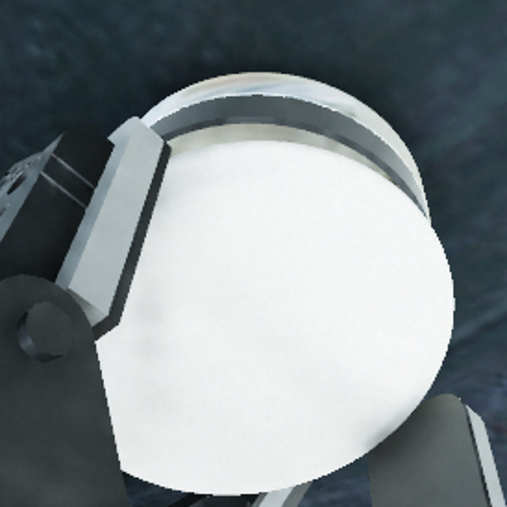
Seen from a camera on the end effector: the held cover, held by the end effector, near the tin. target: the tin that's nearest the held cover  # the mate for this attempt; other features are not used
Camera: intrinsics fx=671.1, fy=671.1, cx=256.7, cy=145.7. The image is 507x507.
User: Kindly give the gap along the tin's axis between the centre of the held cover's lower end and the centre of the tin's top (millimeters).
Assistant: 22
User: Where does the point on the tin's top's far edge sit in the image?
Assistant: [245, 386]
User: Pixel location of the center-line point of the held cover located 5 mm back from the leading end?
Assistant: [252, 349]
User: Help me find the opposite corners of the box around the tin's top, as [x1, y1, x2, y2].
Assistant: [89, 115, 434, 387]
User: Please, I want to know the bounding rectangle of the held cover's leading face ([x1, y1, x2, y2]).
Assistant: [35, 138, 449, 485]
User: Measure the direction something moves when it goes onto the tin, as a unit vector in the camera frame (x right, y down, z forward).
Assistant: [0.08, -0.51, 0.86]
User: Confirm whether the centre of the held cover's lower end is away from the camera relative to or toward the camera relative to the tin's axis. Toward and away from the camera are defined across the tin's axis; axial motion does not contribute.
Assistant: Toward
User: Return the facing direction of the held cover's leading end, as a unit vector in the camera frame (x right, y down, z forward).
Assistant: [-0.12, -0.37, 0.92]
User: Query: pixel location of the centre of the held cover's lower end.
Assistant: [249, 331]
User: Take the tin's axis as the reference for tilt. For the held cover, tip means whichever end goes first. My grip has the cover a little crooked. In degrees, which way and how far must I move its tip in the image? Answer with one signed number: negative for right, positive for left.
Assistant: -10°
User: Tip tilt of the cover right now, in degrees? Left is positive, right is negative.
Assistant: +10°
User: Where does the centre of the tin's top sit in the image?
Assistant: [258, 269]
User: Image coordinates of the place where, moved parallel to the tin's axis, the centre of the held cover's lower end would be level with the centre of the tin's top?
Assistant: [259, 250]
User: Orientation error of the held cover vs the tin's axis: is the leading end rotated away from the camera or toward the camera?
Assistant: Away
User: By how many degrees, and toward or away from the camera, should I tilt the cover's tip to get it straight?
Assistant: 10 degrees, toward the camera.
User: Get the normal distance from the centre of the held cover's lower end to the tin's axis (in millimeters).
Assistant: 5
